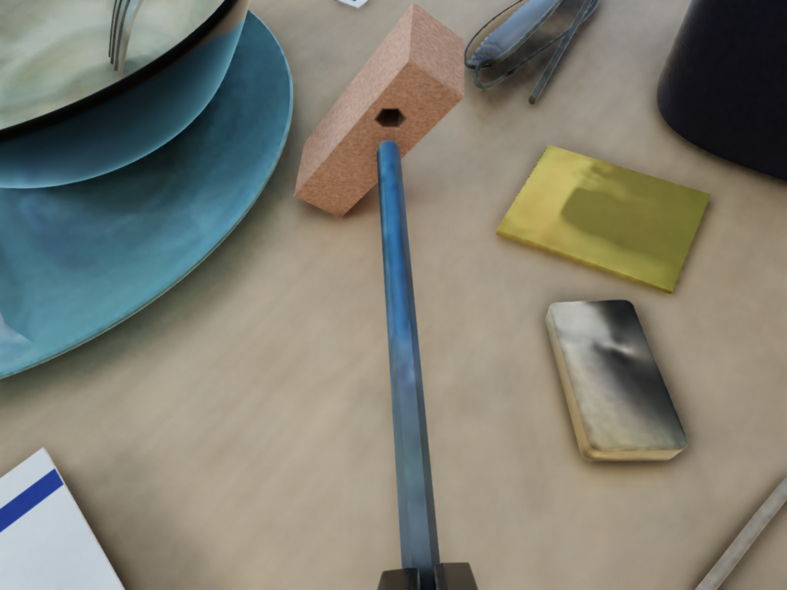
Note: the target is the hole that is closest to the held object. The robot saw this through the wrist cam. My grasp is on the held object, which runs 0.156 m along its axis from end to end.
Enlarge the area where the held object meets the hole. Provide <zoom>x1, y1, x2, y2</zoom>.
<zoom>320, 80, 460, 220</zoom>
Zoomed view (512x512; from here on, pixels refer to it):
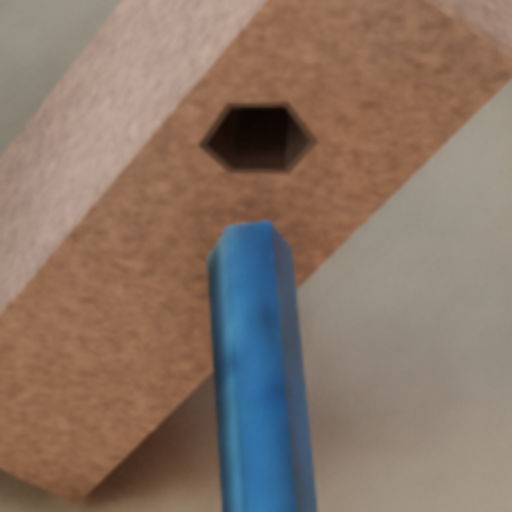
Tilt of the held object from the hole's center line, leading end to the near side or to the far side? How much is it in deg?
Far side, 3°
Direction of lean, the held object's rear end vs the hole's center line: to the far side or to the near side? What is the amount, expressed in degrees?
Near side, 3°
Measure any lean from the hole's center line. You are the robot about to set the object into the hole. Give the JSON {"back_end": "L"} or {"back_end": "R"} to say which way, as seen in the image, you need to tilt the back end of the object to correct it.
{"back_end": "L"}
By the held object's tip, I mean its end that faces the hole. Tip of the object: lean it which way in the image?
Right
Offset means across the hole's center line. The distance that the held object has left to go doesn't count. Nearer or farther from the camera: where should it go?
farther
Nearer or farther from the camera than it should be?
nearer
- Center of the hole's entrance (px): (258, 138)
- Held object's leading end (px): (249, 245)
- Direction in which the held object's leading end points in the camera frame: [-0.06, -0.83, 0.56]
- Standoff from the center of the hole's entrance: 14.9 mm
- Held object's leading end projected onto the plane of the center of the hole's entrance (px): (259, 131)
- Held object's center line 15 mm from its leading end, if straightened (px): (238, 369)
